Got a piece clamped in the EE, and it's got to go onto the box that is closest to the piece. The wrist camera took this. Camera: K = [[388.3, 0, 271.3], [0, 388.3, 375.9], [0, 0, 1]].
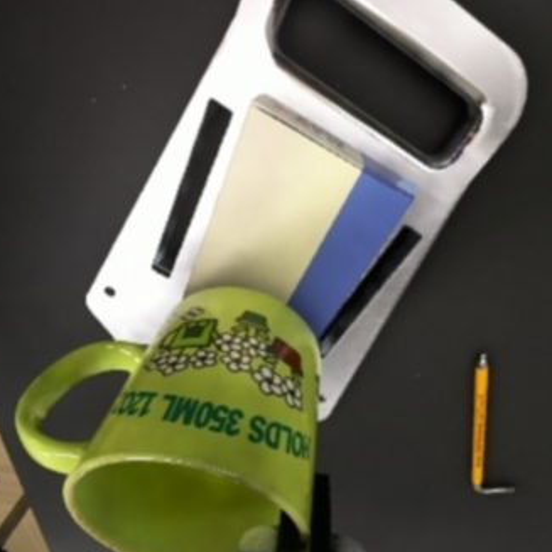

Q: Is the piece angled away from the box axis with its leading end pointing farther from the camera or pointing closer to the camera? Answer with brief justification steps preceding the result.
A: Leading end at (240,356)
50 mm back along its center line: (217,429)
If it were straight, that would be at (217,425)
The difference has a component of 4.3 px farther from the camera
At about 1.55 px/mm, that's 4.3 / 1.55 = 2.8 mm
Its back end leans asin(2.8 / 50) = 3° that way, so its leading end points closer to the camera
Answer: Closer

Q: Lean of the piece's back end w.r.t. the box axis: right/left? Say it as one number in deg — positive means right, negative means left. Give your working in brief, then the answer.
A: Leading end at (240,356)
50 mm back along its center line: (217,429)
If it were straight, that would be at (217,425)
The difference has a component of 1.8 px right
At about 2.34 px/mm, that's 1.8 / 2.34 = 0.8 mm
Its back end leans asin(0.8 / 50) = 1° that way, so its leading end points left
Answer: 1

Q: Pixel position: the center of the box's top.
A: (238,344)

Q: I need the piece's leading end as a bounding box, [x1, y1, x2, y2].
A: [162, 285, 320, 410]

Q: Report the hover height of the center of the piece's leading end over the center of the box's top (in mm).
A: 8.3

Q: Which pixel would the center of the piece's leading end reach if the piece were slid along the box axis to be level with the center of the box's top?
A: (243,347)

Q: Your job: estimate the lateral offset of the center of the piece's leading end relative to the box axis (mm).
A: 3.4
